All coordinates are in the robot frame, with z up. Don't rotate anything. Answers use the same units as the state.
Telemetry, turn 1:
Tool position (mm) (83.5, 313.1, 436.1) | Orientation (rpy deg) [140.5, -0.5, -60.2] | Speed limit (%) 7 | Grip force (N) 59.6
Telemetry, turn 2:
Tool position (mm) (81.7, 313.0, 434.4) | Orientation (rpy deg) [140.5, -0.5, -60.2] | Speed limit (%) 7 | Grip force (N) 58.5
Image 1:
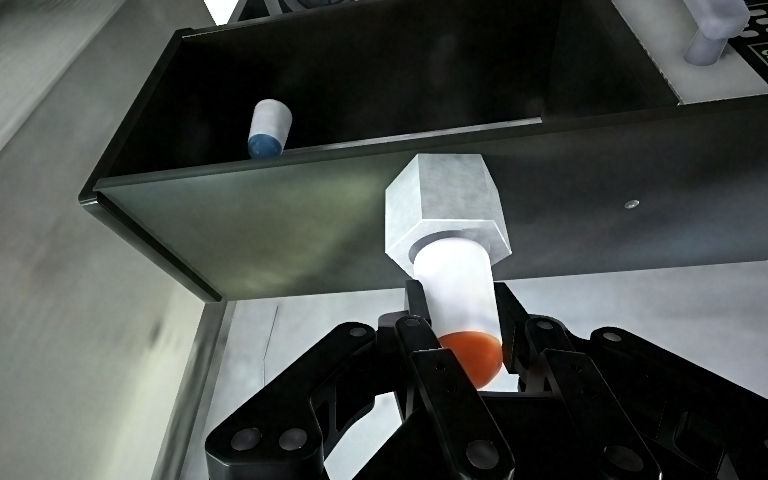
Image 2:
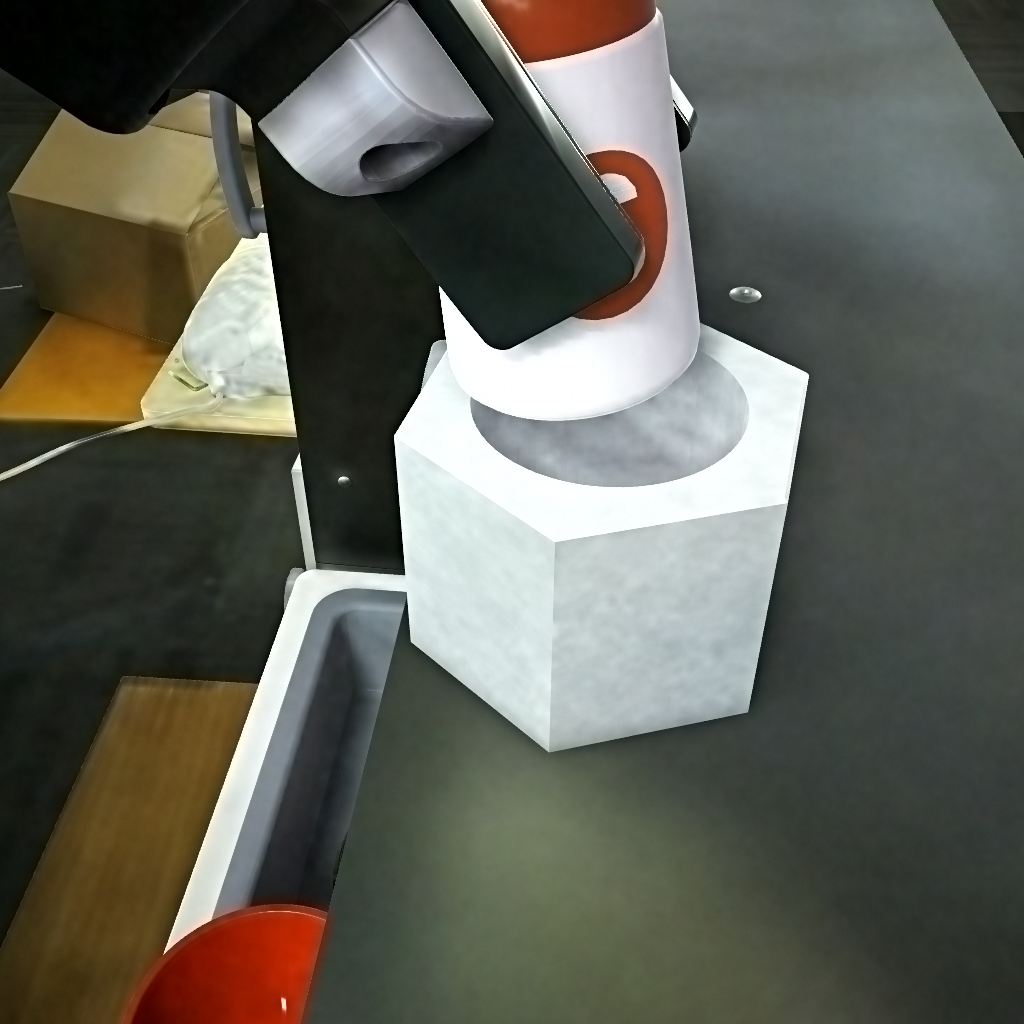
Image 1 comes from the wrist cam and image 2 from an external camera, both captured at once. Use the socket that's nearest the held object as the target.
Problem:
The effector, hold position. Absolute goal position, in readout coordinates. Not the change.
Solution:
(81.7, 313.0, 434.4)
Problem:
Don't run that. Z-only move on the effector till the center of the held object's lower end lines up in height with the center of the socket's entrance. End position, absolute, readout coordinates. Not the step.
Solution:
(81.7, 313.0, 428.1)
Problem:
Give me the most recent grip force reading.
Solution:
58.5 N
